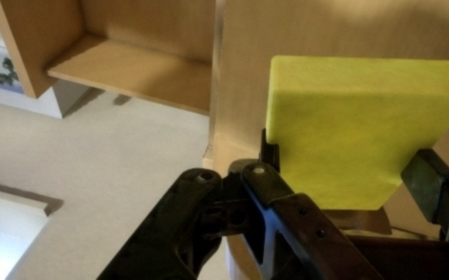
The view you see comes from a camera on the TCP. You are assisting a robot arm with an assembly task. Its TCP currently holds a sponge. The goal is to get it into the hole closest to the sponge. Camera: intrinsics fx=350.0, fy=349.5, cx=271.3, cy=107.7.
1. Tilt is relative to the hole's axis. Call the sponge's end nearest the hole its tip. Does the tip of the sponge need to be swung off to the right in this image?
Yes.
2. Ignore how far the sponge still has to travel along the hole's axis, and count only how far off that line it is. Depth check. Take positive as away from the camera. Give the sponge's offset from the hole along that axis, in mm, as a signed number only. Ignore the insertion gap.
-8.0
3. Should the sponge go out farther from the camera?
Yes
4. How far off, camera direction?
8.0 mm too close to the camera.
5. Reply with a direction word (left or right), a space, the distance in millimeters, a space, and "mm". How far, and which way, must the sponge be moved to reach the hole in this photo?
left 2.6 mm
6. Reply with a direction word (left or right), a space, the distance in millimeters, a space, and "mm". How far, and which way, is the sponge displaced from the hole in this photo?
right 2.6 mm
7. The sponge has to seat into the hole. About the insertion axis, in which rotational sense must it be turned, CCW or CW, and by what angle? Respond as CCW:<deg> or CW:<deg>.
CW:12
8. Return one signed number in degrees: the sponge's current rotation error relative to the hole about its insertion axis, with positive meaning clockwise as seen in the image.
-12
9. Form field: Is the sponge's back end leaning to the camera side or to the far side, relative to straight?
The back end leans 12° to the camera side.
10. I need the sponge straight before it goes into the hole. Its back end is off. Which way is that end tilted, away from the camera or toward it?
Toward the camera.
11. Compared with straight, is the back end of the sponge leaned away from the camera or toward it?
Toward the camera
